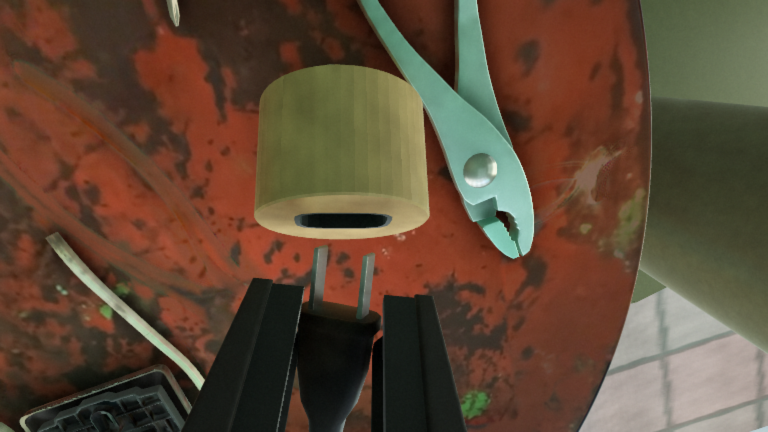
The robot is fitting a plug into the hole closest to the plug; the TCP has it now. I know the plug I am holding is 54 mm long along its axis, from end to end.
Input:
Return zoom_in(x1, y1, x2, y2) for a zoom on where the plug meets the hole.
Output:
zoom_in(170, 22, 580, 432)
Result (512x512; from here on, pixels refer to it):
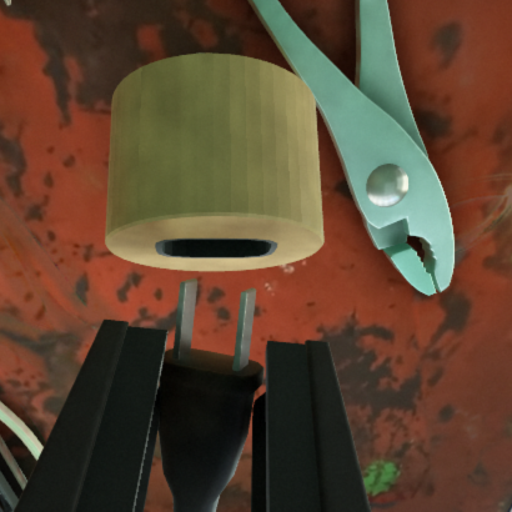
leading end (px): [218, 284]
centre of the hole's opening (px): [216, 248]
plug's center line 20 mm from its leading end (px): [208, 379]
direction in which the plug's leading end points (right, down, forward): [0.11, -0.99, -0.07]
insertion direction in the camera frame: [-0.03, -0.96, 0.26]
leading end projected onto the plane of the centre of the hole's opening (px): [218, 239]
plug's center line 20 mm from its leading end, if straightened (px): [219, 385]

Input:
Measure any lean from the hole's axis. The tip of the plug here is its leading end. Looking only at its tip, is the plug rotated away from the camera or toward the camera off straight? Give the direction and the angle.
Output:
Toward the camera, 20°

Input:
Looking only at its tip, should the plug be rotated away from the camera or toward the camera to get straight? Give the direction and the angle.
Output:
Away from the camera, 20°

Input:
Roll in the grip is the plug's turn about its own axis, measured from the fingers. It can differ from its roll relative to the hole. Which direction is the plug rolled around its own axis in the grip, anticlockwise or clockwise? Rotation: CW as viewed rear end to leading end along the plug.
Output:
anticlockwise

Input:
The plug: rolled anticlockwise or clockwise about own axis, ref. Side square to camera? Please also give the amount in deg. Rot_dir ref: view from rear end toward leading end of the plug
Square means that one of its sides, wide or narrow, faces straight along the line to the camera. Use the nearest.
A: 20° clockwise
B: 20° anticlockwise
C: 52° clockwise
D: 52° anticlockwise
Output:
B

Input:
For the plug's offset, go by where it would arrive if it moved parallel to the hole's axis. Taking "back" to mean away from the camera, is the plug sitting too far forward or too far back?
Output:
too far forward

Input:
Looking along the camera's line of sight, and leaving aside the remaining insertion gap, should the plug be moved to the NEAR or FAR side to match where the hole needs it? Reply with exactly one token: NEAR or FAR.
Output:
FAR

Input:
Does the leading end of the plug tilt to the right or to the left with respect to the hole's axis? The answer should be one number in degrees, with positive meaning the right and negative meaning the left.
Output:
+6
